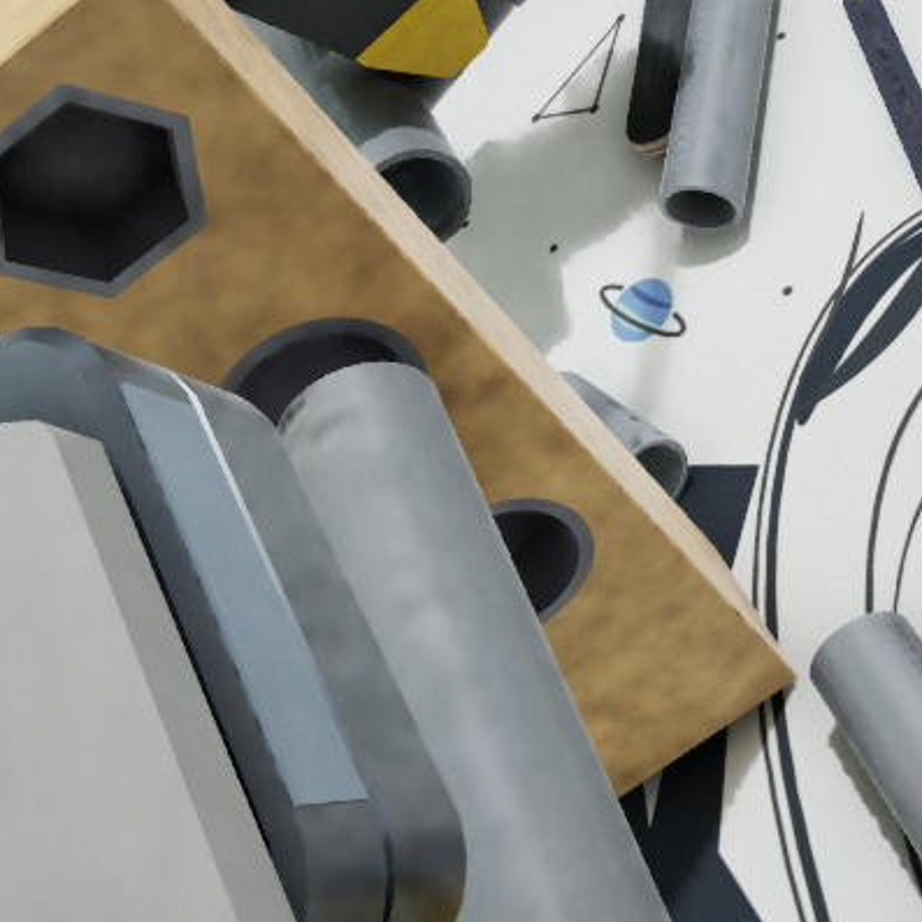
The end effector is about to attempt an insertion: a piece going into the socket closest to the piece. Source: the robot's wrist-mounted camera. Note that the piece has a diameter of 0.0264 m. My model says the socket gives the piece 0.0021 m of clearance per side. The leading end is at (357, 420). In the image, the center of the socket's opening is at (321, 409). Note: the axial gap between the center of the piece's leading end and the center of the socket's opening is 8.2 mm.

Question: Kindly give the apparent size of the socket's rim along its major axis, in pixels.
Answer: 190
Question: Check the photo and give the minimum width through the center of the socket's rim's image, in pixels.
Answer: 142
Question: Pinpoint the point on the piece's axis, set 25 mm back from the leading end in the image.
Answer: (406, 551)
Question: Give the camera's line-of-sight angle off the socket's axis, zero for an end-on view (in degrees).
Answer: 42
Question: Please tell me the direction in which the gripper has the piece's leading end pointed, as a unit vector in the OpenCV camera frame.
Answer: [-0.27, -0.62, 0.73]
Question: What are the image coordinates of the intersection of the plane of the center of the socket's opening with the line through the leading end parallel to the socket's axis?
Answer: (344, 387)
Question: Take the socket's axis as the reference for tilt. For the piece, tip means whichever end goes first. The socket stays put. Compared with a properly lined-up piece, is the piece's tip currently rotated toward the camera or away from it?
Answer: The tip is rotated 9° toward the camera.
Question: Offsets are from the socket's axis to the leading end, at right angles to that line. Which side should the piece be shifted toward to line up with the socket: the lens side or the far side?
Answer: the far side
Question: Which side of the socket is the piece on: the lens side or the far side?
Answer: the lens side
